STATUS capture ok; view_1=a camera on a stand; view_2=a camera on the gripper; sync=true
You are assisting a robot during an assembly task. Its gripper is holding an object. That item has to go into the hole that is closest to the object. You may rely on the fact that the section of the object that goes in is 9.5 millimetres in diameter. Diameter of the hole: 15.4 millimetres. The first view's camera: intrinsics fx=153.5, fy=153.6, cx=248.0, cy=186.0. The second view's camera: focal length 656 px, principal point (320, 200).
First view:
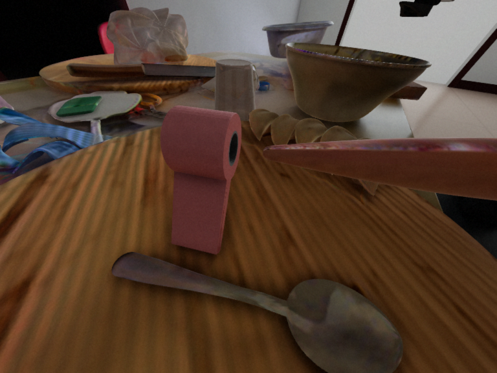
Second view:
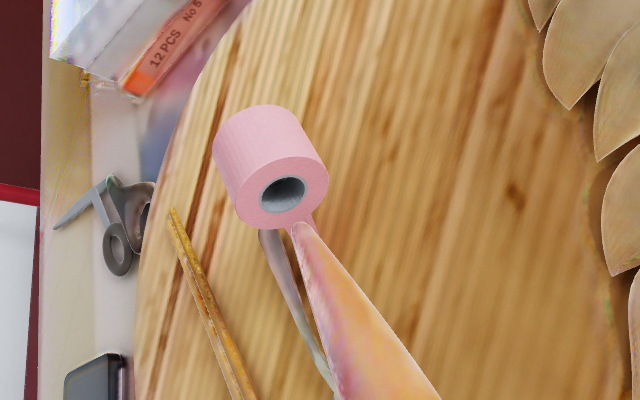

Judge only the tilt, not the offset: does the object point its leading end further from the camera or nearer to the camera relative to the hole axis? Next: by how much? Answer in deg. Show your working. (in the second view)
Leading end at (297, 225)
50 mm back along its center line: (359, 347)
If it were straight, that would be at (362, 353)
The difference has a component of 6.8 px nearer to the camera
At about 1.7 px/mm, that's 6.8 / 1.7 = 4.0 mm
Its back end leans asin(4.0 / 50) = 5° that way, so its leading end points further from the camera
=> 5° further
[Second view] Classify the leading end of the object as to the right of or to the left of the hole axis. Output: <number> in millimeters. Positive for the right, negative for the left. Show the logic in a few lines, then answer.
Leading end at (297, 225), hole at (283, 194)
Gap along the axis ≈ 15.1 mm
Pushed straight in, it lands at (282, 194)
Its miss has a component of 1.0 px to the left
Scale that way ≈ 2.98 px/mm
Offset = 1.0 / 2.98 = 0.3 mm
=> -0.3
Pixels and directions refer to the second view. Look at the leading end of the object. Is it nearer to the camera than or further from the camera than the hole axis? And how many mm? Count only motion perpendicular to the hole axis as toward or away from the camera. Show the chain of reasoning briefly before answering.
The second view: leading end at (297, 225), hole at (283, 194)
The first view: leading end at (263, 152), hole at (233, 149)
Let g be the gap along the axis, d the offset away from the second view's camera, and s the offset to the right in the second view
s ≈ -0.3 mm
In the second view it looks 10.9 mm out along the axis: 0.75 g + 0.66 d = 10.9
In the first view it looks -0.6 mm across the axis (down is positive): 1.0 d + 0.06 s = -0.6
Solving: g = 15.0 mm, d = -0.6 mm
=> 0.6 mm nearer
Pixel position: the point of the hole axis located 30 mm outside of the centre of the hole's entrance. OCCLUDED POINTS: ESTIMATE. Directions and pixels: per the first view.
(293, 158)
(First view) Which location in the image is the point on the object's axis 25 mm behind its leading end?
(315, 156)
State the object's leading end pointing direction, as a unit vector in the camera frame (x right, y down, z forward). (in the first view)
[-0.99, -0.10, 0.12]
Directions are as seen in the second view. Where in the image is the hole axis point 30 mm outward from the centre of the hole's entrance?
(316, 259)
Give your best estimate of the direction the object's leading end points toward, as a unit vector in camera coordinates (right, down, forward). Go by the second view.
[-0.35, -0.62, 0.70]
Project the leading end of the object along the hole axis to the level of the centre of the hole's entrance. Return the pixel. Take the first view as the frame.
(233, 147)
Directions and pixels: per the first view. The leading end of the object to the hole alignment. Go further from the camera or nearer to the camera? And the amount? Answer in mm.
0.3 mm further
